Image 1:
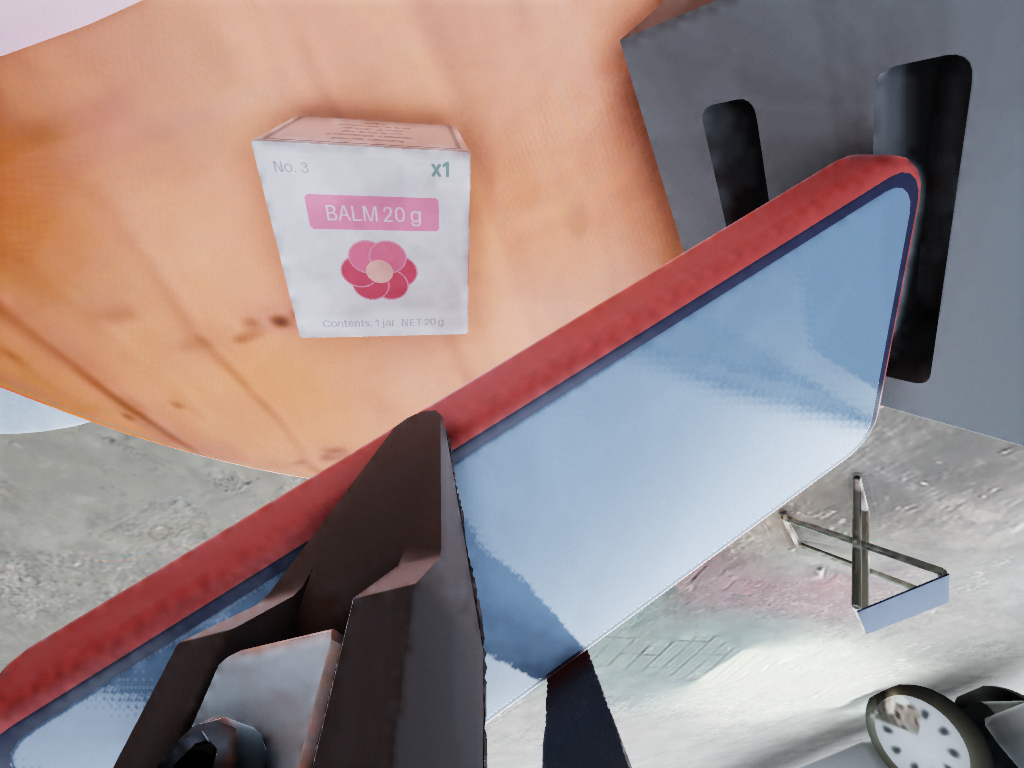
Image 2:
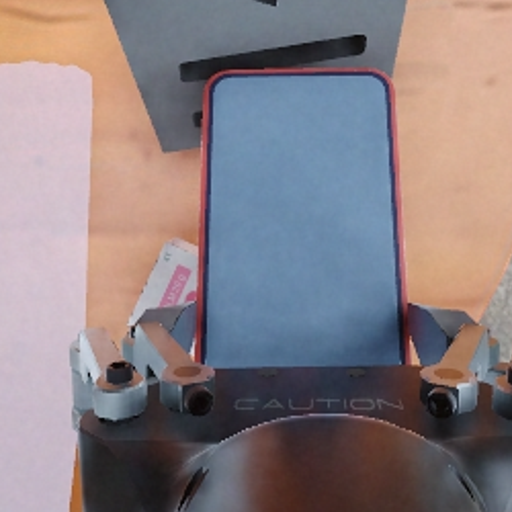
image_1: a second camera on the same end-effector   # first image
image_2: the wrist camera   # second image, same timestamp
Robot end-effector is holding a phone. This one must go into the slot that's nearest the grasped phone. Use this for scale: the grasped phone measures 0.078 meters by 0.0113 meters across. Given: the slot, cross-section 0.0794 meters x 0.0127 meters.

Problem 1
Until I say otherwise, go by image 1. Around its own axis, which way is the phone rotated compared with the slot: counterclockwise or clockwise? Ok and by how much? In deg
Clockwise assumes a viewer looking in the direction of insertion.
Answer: clockwise, 0.6°
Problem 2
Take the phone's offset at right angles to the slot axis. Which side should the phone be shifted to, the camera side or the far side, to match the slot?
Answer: The camera side, 9.8 mm.
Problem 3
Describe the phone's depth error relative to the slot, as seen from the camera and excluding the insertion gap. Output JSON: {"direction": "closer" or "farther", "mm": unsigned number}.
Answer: {"direction": "farther", "mm": 9.8}
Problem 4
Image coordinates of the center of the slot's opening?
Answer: [907, 260]
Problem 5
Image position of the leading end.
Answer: [874, 314]
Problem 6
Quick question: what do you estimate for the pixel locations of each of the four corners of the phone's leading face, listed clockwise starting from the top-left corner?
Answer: [868, 164], [931, 166], [879, 424], [840, 406]
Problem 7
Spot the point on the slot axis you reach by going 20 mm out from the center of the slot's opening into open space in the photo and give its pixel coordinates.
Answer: [859, 323]
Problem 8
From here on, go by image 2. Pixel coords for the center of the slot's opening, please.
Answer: [272, 58]
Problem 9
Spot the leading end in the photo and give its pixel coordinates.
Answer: [298, 72]
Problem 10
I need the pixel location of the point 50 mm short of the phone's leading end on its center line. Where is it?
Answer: [299, 187]
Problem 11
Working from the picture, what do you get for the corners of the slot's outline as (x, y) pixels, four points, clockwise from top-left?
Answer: [175, 63], [367, 33], [364, 54], [181, 83]
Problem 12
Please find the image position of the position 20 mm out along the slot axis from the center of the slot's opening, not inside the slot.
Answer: [280, 96]
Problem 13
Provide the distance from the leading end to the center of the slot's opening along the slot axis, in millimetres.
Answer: 7.5 mm
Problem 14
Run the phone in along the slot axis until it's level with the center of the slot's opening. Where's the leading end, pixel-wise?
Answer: [295, 59]
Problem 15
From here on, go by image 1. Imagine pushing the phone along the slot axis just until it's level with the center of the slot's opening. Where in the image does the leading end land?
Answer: [891, 292]
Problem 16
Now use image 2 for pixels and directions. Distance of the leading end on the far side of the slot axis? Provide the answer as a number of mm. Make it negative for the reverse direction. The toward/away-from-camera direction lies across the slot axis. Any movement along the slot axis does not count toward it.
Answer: 3.5
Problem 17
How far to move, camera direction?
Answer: 3.5 mm toward the camera.
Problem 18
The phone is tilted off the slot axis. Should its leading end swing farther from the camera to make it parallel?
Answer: yes
